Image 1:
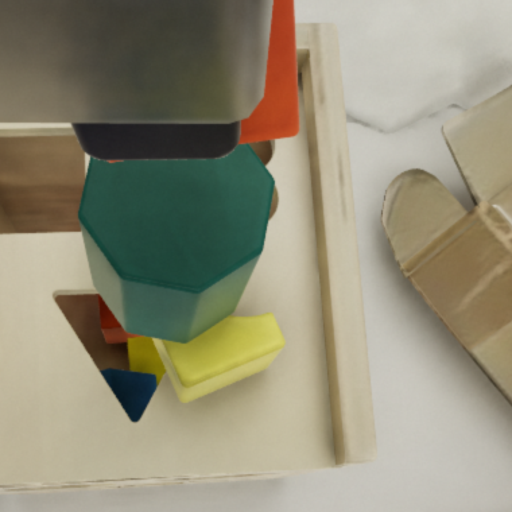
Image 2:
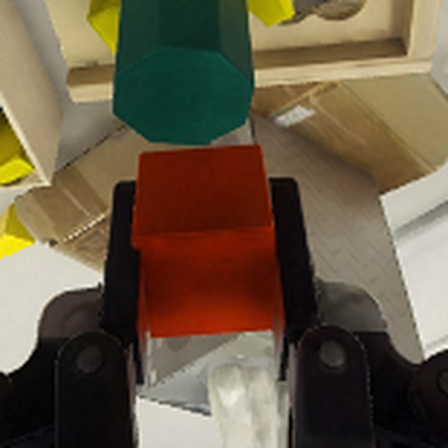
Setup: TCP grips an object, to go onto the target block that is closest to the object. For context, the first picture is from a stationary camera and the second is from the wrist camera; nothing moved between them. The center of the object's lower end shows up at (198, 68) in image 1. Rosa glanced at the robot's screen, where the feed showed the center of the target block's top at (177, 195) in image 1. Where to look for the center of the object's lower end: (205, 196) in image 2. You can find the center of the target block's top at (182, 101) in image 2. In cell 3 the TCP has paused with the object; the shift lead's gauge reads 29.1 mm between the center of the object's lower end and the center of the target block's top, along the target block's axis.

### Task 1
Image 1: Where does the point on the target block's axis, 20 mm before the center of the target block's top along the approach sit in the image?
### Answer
(179, 137)
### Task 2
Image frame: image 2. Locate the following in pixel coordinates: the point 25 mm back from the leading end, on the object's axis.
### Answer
(208, 274)
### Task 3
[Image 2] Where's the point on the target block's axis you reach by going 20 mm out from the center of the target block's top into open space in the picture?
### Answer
(181, 160)
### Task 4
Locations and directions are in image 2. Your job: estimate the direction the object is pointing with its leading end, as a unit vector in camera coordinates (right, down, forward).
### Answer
[-0.01, -0.50, 0.86]
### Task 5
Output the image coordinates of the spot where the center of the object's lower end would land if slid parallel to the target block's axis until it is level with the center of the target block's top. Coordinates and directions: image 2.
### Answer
(204, 107)
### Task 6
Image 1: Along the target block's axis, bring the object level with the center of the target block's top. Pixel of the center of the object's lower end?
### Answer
(190, 168)
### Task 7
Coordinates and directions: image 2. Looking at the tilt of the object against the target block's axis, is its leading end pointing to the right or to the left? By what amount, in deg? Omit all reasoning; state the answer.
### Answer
Left, 1 degree
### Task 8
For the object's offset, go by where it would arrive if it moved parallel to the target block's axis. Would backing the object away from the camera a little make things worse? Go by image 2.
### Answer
Yes
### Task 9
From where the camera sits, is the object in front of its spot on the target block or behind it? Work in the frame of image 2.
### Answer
behind
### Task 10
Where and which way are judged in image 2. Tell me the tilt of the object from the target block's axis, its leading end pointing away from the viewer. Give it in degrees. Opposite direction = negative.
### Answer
14
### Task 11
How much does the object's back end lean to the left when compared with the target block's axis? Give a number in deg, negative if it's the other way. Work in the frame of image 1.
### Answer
14
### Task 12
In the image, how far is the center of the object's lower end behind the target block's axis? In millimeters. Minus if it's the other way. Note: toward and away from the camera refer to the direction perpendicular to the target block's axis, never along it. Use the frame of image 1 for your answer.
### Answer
5.9
